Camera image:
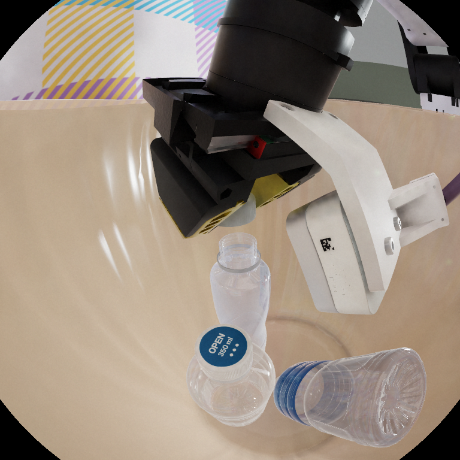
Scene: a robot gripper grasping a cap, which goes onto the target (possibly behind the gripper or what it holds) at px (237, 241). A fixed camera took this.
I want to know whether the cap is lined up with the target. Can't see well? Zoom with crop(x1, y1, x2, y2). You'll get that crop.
crop(190, 180, 290, 280)
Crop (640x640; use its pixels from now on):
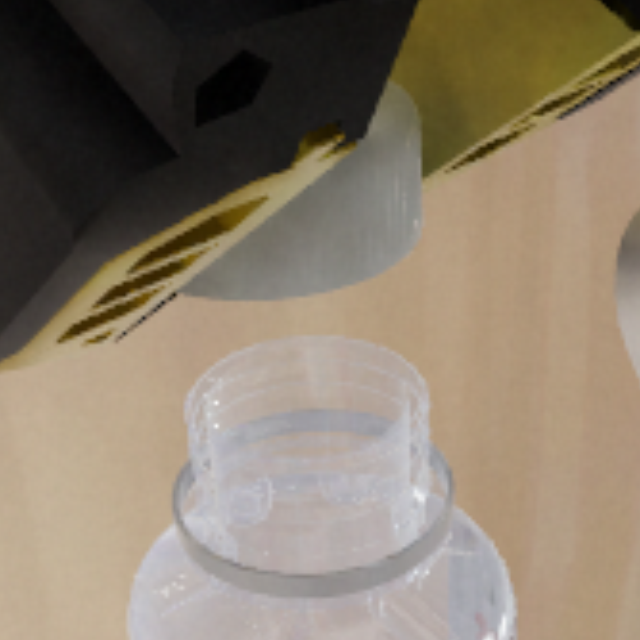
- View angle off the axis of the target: 58.0°
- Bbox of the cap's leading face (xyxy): [113, 170, 422, 302]
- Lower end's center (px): (267, 229)
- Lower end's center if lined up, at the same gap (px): (295, 244)
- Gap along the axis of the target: 19 mm
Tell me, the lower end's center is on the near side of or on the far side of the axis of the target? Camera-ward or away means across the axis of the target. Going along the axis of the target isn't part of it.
Far side
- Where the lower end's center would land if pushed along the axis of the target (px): (279, 375)
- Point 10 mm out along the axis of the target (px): (300, 318)
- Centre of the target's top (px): (306, 393)
